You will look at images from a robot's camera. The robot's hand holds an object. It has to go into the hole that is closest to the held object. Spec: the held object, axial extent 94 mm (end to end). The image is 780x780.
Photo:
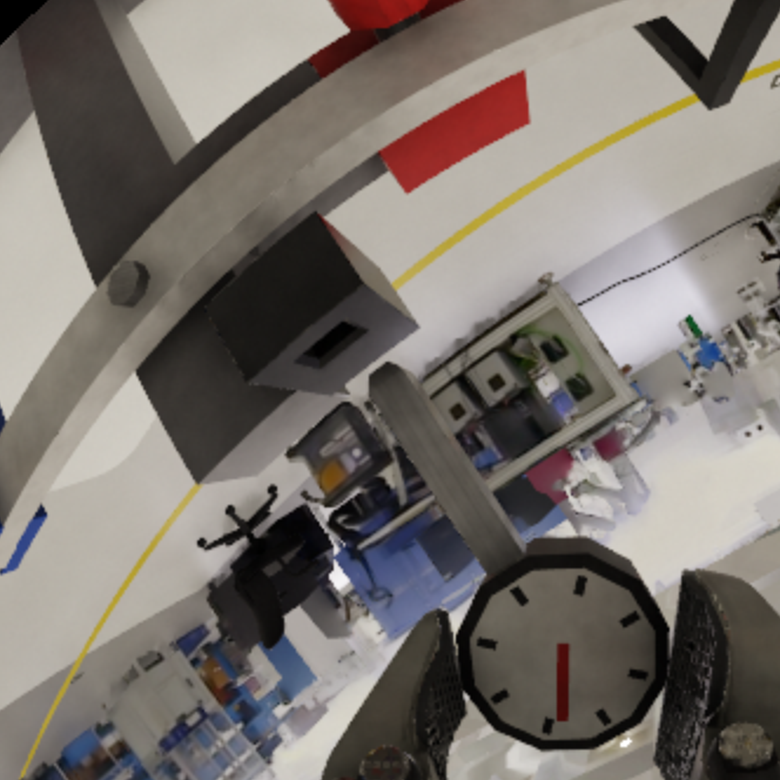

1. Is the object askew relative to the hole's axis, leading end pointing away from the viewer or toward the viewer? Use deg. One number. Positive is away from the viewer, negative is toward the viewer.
0
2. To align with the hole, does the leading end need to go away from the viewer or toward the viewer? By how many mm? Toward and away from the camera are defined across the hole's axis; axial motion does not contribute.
toward, 9 mm
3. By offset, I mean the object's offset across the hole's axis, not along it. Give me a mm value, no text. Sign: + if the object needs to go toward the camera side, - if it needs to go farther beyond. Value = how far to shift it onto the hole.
9
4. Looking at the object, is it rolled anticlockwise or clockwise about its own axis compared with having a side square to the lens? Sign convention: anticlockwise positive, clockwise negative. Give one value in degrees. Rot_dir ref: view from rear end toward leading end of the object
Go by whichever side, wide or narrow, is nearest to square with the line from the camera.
12
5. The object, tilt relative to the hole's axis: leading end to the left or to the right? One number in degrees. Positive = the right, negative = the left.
1
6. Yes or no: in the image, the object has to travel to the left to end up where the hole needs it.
Yes
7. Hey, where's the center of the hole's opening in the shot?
[332, 345]
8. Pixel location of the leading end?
[381, 368]
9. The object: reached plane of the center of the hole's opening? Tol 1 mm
no
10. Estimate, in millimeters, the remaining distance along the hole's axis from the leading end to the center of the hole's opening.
8 mm
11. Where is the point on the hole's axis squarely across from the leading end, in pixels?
[351, 375]
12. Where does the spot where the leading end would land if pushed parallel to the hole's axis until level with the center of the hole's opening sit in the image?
[363, 340]
